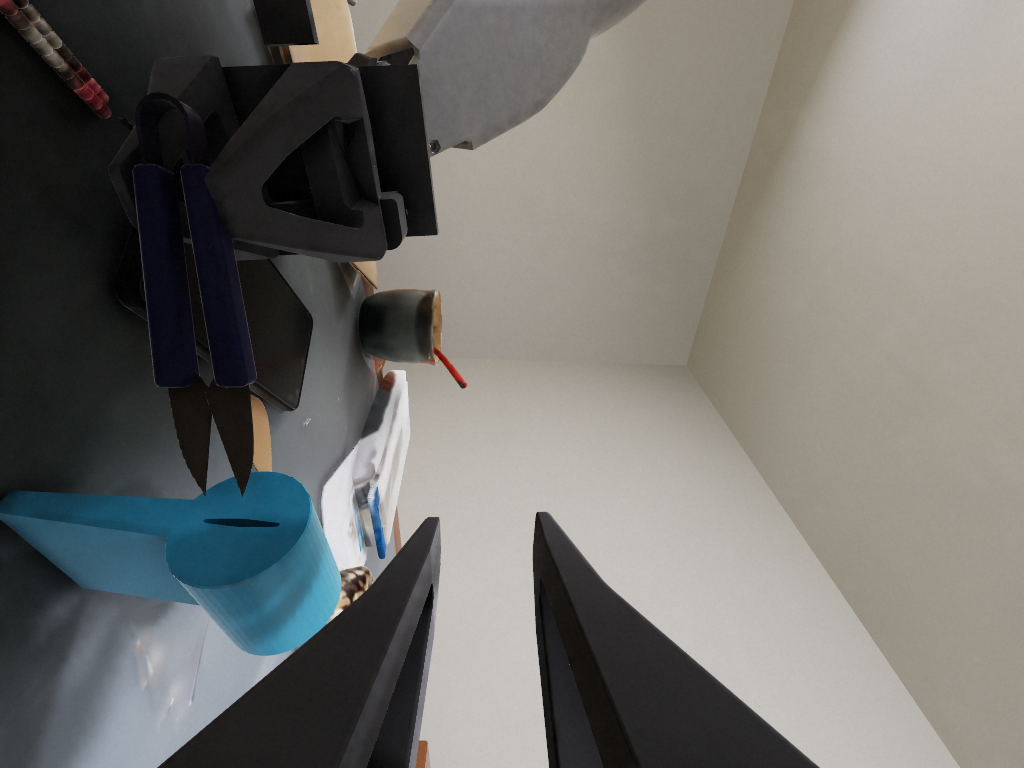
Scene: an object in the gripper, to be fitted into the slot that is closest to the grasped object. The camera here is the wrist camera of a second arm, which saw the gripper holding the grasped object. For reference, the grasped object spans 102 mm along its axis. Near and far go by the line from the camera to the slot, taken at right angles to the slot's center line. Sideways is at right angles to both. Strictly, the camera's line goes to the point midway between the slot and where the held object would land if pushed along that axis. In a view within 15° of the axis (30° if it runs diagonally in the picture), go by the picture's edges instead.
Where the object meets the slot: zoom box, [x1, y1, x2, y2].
[0, 250, 400, 650]
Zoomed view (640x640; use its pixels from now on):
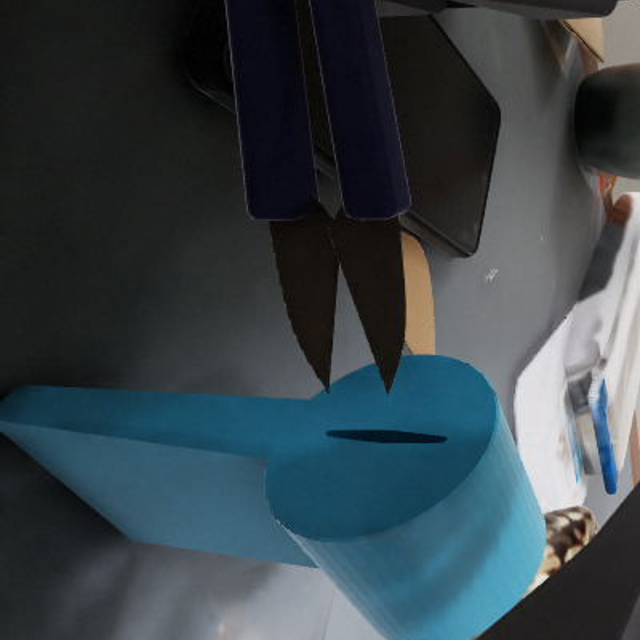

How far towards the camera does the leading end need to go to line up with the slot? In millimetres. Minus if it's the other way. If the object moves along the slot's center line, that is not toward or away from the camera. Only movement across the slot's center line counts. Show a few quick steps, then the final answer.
Leading end at (358, 394), slot at (385, 436)
Gap along the axis ≈ 14.3 mm
Pushed straight in, it lands at (385, 439)
Its miss has a component of 2.3 px nearer to the camera
Scale that way ≈ 4.01 px/mm
Offset = 2.3 / 4.01 = 0.6 mm
=> -0.6

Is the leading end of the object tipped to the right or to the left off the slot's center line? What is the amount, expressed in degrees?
Left, 18 deg

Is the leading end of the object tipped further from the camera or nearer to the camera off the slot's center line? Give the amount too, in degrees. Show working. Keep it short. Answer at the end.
If it were straight, the object would be seen about 44° from end-on
It's seen about 69° from end-on
Its back end leans 69 - 44 = 25° further from the camera, so its leading end points nearer to the camera
=> Nearer, 25 deg
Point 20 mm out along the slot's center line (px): (347, 371)
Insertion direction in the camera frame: [-0.05, 0.76, 0.65]
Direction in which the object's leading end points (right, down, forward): [0.01, 0.98, 0.20]
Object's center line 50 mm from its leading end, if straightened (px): (223, 169)
